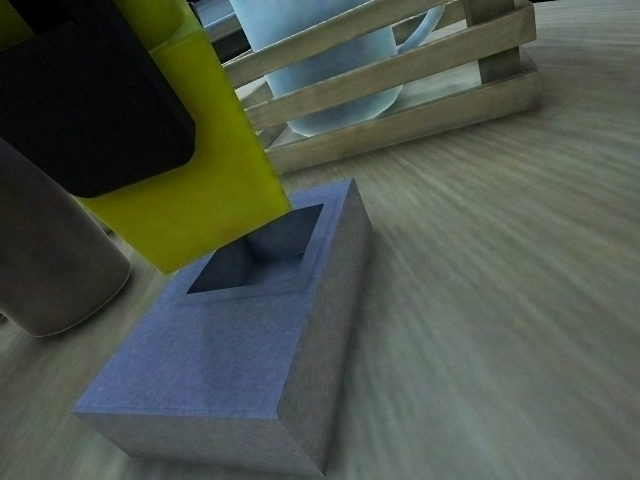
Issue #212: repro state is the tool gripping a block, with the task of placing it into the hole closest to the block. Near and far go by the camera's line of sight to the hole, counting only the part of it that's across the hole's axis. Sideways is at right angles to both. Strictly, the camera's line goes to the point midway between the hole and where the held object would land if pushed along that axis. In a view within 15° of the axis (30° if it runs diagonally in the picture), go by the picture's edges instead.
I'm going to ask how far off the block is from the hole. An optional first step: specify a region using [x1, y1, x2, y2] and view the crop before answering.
[120, 40, 470, 390]
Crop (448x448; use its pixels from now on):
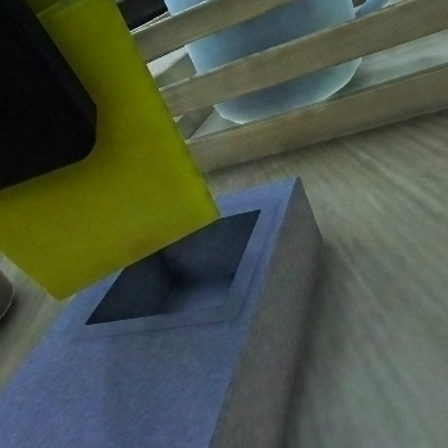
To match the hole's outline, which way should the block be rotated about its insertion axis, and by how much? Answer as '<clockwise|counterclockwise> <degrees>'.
clockwise 31
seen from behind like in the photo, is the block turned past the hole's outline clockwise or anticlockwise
anticlockwise
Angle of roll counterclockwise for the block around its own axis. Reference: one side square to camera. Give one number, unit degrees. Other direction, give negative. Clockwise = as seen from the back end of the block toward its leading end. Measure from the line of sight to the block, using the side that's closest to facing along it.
-11
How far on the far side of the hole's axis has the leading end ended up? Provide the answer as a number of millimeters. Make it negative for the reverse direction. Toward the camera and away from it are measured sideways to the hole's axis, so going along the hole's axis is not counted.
-3.9
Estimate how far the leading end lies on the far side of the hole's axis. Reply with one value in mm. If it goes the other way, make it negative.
-3.9
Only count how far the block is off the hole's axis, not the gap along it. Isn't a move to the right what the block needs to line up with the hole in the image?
Yes
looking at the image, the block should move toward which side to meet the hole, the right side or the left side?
the right side
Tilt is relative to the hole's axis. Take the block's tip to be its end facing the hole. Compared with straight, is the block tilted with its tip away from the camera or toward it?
It's tilted with its tip away from the camera.
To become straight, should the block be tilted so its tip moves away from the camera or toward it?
It should be tilted so its tip moves toward the camera.
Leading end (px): (122, 204)
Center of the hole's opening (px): (178, 263)
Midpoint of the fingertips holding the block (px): (51, 92)
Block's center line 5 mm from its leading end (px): (108, 186)
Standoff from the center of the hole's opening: 18.7 mm
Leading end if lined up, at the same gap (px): (135, 190)
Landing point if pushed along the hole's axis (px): (167, 279)
